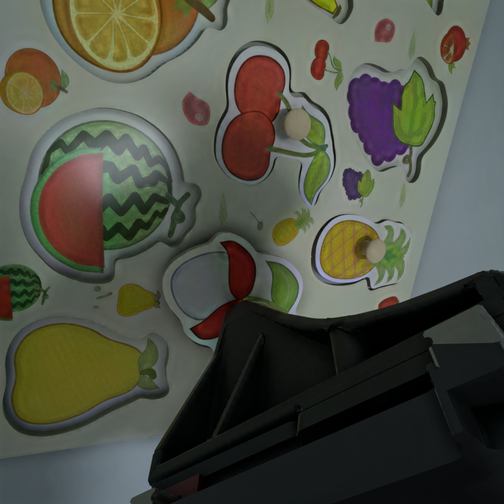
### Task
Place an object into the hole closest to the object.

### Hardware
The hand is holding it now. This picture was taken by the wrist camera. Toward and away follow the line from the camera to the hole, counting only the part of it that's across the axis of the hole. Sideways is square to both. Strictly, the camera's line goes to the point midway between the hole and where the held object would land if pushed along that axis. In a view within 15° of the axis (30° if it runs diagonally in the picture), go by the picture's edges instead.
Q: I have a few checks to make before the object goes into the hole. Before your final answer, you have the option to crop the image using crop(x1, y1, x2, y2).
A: crop(60, 150, 370, 460)
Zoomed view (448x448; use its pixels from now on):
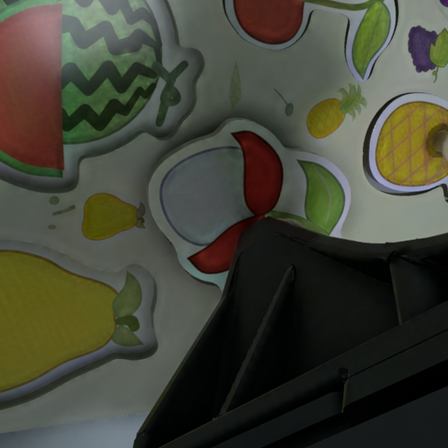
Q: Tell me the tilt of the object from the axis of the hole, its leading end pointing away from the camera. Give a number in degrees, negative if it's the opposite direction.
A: +6
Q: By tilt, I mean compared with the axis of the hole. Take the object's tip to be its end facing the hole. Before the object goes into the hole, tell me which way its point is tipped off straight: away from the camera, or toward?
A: Away
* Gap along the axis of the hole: 6.4 mm
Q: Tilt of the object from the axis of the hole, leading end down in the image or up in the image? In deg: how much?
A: Up, 4°
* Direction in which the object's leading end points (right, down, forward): [-0.35, -0.23, 0.91]
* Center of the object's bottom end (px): [263, 217]
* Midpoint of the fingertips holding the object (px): [292, 227]
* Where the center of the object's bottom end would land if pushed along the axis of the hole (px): [254, 210]
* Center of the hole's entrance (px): [263, 221]
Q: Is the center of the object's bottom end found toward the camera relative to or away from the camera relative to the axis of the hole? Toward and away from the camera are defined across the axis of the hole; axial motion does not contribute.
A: Toward
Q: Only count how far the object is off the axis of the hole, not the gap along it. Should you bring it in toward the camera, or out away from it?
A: Out away from it
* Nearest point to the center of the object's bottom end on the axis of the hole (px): [273, 228]
